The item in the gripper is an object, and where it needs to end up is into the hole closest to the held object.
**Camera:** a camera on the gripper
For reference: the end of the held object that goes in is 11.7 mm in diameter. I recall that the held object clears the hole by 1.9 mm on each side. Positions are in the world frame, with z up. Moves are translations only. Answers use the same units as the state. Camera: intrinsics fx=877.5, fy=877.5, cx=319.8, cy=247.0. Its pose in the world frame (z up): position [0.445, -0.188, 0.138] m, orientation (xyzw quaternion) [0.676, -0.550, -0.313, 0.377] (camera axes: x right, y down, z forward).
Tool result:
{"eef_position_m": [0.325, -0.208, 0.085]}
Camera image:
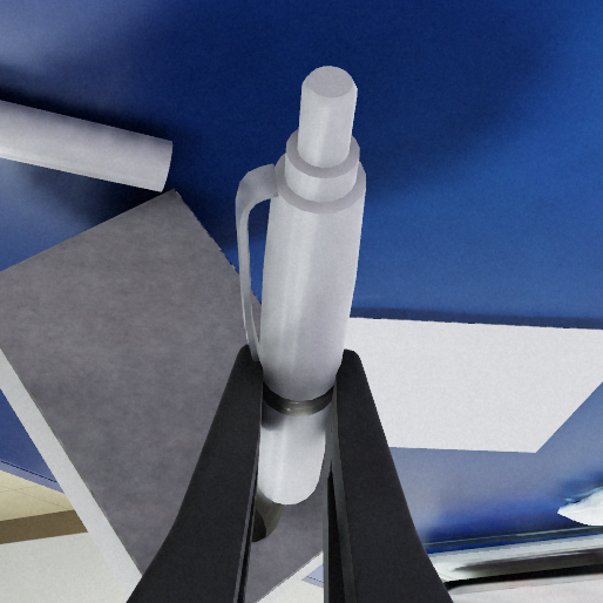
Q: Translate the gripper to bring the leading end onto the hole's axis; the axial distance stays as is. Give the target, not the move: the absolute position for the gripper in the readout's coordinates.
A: [0.325, -0.203, 0.085]
